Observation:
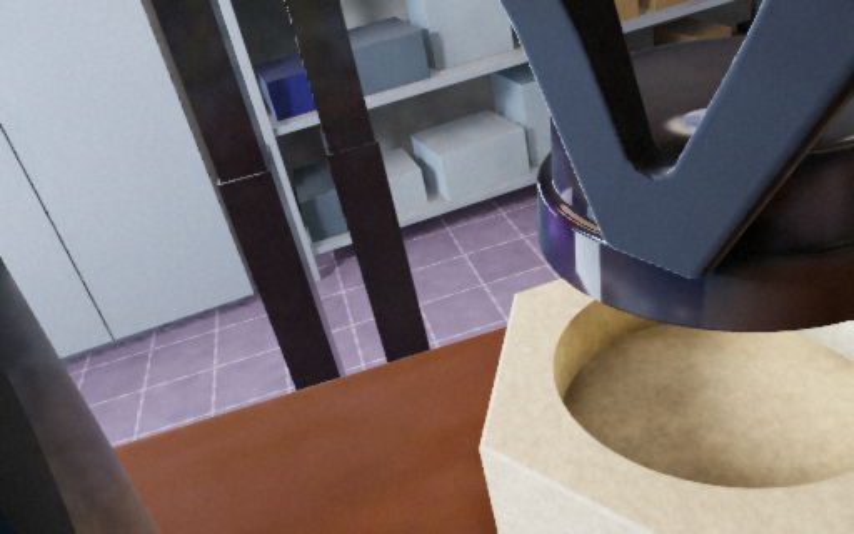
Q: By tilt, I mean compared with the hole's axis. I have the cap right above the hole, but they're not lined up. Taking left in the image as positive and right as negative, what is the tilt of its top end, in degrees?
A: -3°
